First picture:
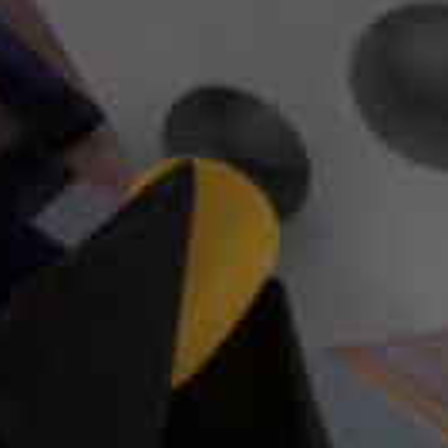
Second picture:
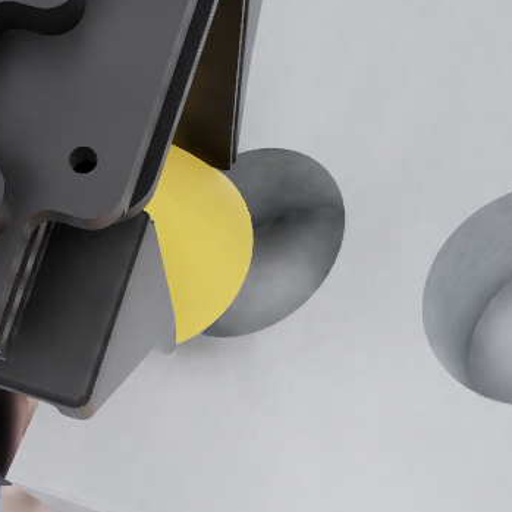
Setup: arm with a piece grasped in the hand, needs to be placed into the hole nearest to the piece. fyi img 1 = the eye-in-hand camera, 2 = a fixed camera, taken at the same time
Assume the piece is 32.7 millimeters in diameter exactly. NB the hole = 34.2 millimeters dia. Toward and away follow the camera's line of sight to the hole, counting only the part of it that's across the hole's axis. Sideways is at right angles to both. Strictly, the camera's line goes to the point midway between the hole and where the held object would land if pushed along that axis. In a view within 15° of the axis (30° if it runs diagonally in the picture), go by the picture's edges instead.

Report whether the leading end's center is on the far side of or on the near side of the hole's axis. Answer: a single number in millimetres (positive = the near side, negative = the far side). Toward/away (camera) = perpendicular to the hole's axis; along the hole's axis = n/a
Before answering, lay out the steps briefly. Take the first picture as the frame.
The first picture: leading end at (203, 221), hole at (233, 158)
The second picture: leading end at (156, 253), hole at (243, 240)
Let g be the gap along the axis, d the offset away from the first picture's camera, and s the offset to the right in the first picture
s ≈ 2.6 mm
In the first picture it looks 13.7 mm out along the axis: 0.7 g + 0.72 d - 0.01 s = 13.7
In the second picture it looks -11.5 mm across the axis (right is positive): -0.85 d - 0.53 s = -11.5
Solving: g = 7.4 mm, d = 11.9 mm
Final answer: -11.9
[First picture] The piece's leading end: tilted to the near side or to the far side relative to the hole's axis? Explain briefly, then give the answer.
Leading end at (203, 221)
10 mm back along its center line: (188, 256)
If it were straight, that would be at (179, 254)
The difference has a component of 3.4 px to the near side
At about 3.46 px/mm, that's 3.4 / 3.46 = 1.0 mm
Its rear end leans asin(1.0 / 10) = 6° that way, so its leading end points to the far side
Final answer: far side
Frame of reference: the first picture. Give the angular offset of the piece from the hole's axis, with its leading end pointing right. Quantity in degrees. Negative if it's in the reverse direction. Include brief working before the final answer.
Leading end at (203, 221)
10 mm back along its center line: (188, 256)
If it were straight, that would be at (179, 254)
The difference has a component of 7.8 px right
At about 5.16 px/mm, that's 7.8 / 5.16 = 1.5 mm
Its rear end leans asin(1.5 / 10) = 9° that way, so its leading end points left
Final answer: -9
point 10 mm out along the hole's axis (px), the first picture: (212, 187)
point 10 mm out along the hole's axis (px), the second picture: (215, 210)
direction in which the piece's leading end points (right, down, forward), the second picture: [0.45, 0.33, 0.83]
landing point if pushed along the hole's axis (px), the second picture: (178, 273)
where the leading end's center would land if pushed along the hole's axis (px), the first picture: (219, 199)
